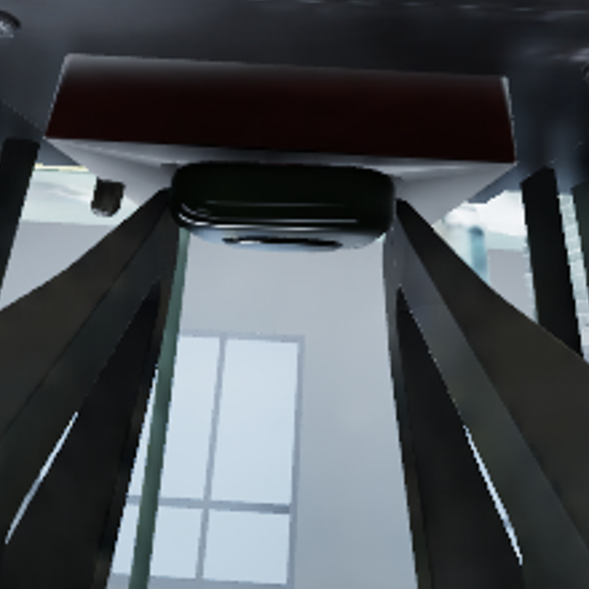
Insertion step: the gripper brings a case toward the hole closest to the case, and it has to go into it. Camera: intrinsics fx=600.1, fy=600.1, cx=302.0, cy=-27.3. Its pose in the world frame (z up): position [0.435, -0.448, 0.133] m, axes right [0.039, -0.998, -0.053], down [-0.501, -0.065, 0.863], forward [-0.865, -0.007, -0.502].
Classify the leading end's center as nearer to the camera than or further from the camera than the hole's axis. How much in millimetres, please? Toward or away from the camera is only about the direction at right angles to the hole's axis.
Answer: Hard to tell from this view: somewhere between 23 mm nearer and 9 mm nearer. I'd look again from closer, or from another side.
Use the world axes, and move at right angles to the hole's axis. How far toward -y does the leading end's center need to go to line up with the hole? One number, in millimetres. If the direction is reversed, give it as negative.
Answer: 0
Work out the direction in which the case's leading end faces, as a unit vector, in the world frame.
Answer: [0.03, 0.02, -1.00]
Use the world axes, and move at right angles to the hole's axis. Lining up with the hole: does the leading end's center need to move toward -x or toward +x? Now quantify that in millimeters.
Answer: Unclear from this view: somewhere between 24 mm -x and 10 mm -x. A closer look or another angle would help.
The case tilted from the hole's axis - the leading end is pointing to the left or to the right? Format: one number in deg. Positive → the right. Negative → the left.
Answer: -1
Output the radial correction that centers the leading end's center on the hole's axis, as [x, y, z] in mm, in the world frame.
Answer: [-16.9, 0.3, 0.0]
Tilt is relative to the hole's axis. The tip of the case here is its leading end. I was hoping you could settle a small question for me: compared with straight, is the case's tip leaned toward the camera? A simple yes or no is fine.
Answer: Yes
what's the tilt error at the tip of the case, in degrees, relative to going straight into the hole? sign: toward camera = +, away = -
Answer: +2°
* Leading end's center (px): (285, 183)
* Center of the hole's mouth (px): (283, 193)
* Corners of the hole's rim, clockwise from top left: (150, 159), (410, 174), (378, 217), (193, 206)
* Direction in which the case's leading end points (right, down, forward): [0.03, -0.88, 0.48]
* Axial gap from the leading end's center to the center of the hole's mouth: 1 mm
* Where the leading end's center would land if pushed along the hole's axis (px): (285, 177)
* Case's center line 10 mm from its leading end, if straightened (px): (281, 239)
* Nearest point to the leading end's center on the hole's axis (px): (282, 198)
